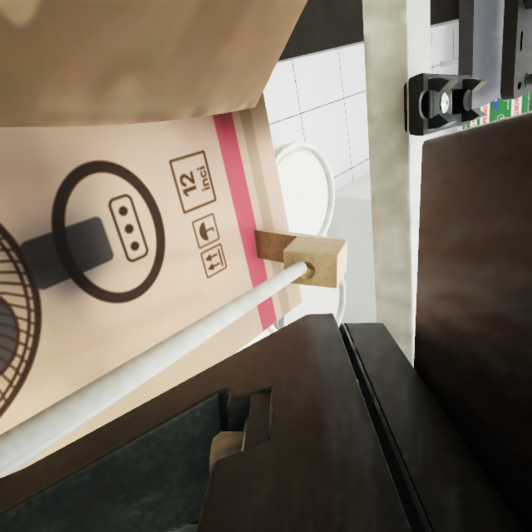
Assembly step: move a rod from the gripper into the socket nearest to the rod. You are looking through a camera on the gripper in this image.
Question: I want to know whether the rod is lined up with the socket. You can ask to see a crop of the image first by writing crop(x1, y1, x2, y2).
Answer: crop(270, 220, 370, 320)
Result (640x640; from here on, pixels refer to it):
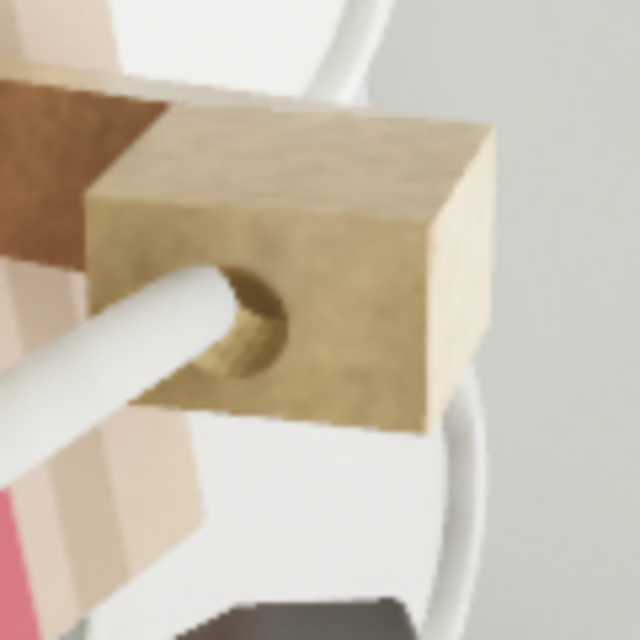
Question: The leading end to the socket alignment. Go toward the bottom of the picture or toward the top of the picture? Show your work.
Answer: Leading end at [196, 304], socket at [230, 322]
Gap along the axis ≈ 2.5 mm
Pushed straight in, it lands at [204, 294]
Its miss has a component of 24.3 px toward the top of the picture
Scale that way ≈ 10.32 px/mm
Offset = 24.3 / 10.32 = 2.4 mm
=> Down
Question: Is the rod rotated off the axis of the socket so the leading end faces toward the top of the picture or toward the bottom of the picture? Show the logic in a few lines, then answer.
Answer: Leading end at [196, 304]
30 mm back along its center line: [78, 379]
If it were straight, that would be at [91, 437]
The difference has a component of 53.0 px toward the top of the picture
At about 11.55 px/mm, that's 53.0 / 11.55 = 4.6 mm
Its back end leans asin(4.6 / 30) = 9° that way, so its leading end points toward the bottom of the picture
=> Down
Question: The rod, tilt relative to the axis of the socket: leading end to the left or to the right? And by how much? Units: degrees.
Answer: Right, 3 degrees
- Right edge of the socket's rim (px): [289, 330]
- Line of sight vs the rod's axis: 22 degrees
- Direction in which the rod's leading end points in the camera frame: [0.39, -0.19, 0.90]
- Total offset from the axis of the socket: 3.4 mm
